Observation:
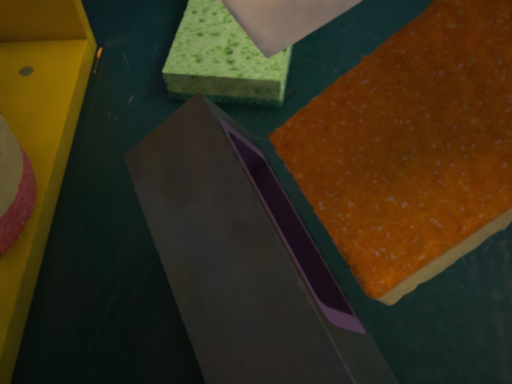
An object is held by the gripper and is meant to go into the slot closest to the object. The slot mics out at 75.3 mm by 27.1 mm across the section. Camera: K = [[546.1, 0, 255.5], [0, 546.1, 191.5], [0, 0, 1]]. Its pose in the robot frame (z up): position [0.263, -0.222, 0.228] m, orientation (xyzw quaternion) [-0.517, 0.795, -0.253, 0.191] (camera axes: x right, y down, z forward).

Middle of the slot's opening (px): (287, 218)
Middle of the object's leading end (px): (322, 218)
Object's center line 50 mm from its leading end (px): (450, 123)
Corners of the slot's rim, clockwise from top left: (225, 128), (263, 158), (355, 318), (320, 303)
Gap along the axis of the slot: 10.3 mm
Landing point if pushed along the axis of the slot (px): (298, 236)
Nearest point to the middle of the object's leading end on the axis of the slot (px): (310, 200)
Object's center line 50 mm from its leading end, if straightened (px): (450, 123)

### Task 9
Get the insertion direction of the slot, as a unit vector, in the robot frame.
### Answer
[0.00, 0.86, -0.52]

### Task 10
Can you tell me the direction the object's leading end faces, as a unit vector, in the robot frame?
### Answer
[-0.01, 0.86, -0.51]

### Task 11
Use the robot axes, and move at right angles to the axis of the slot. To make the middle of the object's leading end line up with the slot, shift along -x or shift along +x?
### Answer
+x

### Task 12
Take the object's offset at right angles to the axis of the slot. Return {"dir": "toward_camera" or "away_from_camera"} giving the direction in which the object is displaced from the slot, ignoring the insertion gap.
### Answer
{"dir": "toward_camera"}

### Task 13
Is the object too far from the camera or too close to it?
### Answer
Too close to the camera, by 2.5 mm.

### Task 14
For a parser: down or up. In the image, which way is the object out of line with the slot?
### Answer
down

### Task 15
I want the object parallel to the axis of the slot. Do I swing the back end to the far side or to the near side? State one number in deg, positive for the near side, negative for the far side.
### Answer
1
